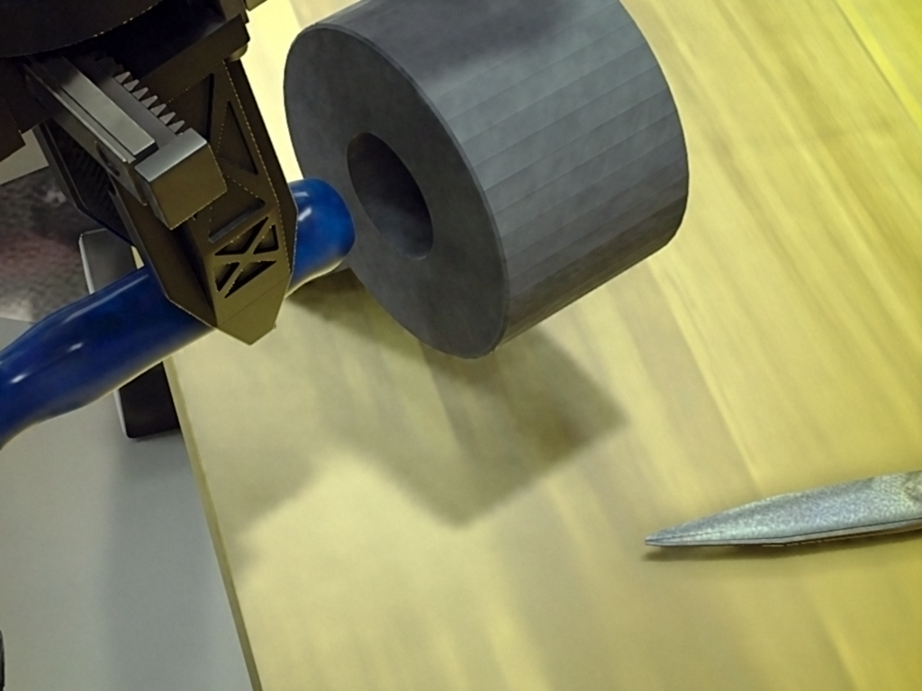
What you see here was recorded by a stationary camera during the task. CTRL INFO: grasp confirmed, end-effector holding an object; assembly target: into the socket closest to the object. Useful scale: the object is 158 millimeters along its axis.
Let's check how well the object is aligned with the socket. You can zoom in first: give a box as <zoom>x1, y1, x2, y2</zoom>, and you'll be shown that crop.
<zoom>0, 0, 570, 570</zoom>
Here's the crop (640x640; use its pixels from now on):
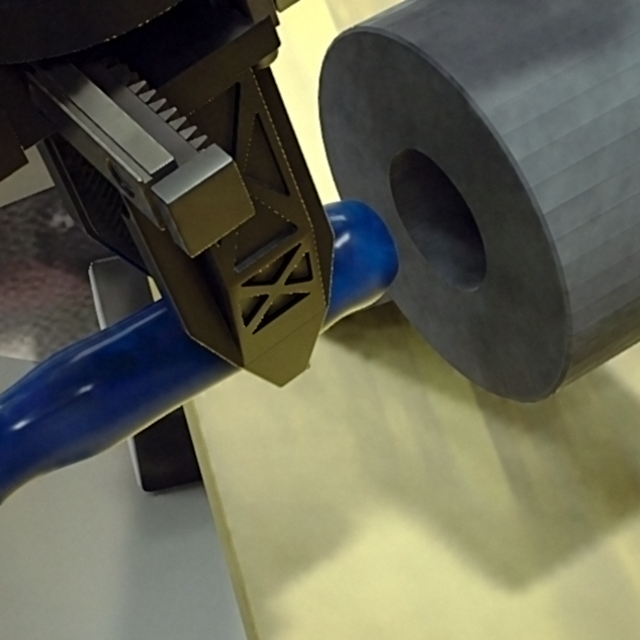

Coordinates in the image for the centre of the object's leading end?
(376, 237)

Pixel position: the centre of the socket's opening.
(437, 220)

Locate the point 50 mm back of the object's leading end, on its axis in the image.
(128, 375)

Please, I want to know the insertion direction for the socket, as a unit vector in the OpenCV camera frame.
[0.78, -0.47, 0.41]

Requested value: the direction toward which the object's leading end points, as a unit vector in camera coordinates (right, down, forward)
[0.78, -0.48, 0.40]

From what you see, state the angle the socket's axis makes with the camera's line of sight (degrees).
65°

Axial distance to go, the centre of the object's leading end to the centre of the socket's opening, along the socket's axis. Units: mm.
12.6 mm

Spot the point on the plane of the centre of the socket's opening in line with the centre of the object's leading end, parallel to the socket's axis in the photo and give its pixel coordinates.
(435, 205)

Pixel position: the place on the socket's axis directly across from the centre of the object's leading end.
(379, 252)

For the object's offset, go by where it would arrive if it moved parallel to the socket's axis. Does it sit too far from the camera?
No.

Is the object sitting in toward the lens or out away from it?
in

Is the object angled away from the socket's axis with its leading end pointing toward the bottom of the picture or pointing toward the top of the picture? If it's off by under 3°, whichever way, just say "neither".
neither

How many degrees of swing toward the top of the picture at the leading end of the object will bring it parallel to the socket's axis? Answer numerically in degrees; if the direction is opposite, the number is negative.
0

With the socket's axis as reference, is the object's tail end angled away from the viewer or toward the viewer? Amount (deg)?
0°
